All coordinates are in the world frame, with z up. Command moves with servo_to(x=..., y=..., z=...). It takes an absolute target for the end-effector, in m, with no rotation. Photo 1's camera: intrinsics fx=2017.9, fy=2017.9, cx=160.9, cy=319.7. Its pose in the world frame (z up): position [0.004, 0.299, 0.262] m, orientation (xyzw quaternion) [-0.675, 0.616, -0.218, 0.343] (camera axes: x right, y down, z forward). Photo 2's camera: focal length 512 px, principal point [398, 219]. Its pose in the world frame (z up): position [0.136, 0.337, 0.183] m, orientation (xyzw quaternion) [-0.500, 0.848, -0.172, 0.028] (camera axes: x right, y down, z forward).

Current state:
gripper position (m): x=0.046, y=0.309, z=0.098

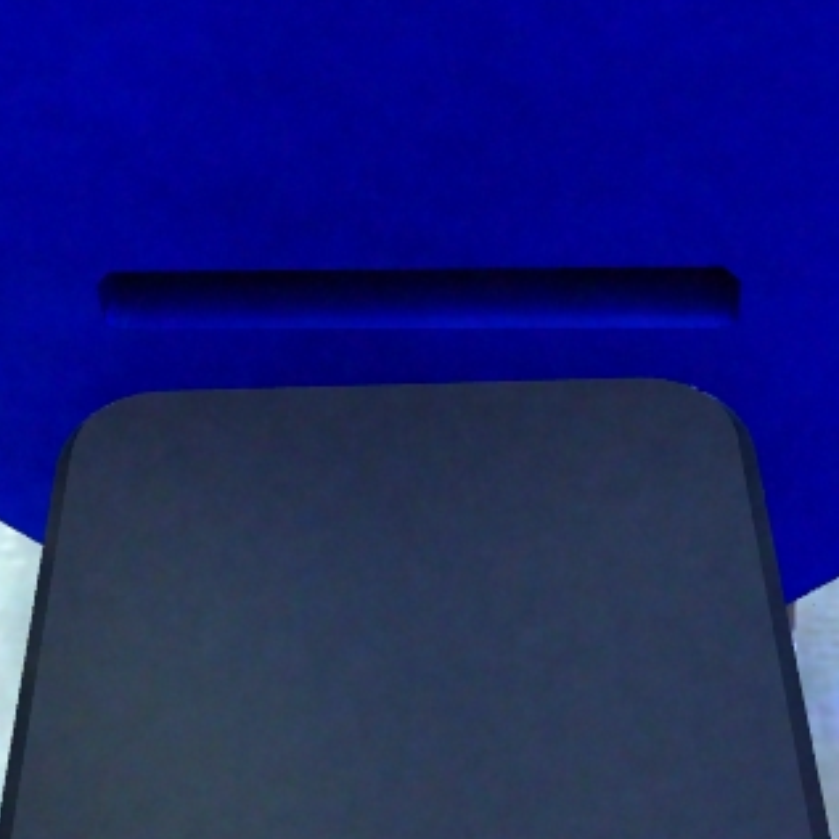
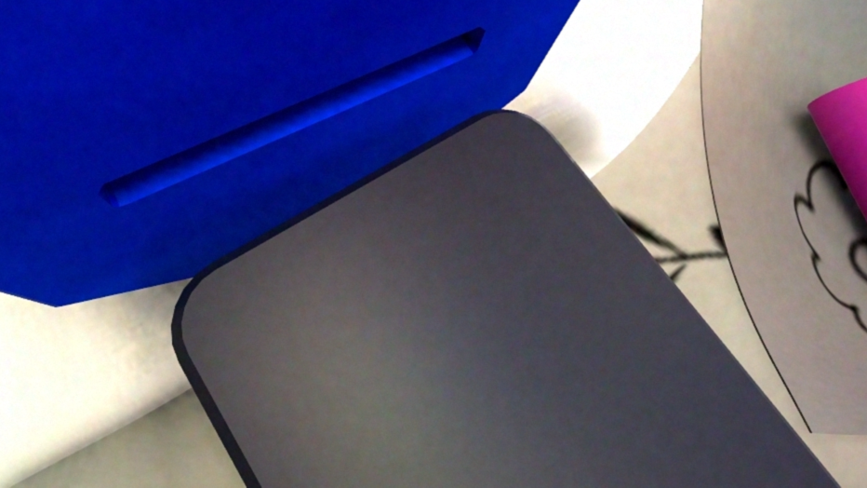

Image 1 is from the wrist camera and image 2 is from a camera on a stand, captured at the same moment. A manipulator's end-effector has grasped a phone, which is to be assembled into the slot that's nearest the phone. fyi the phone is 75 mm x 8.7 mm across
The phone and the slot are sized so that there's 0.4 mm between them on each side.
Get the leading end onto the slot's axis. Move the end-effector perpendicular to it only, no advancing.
servo_to(x=0.046, y=0.309, z=0.098)
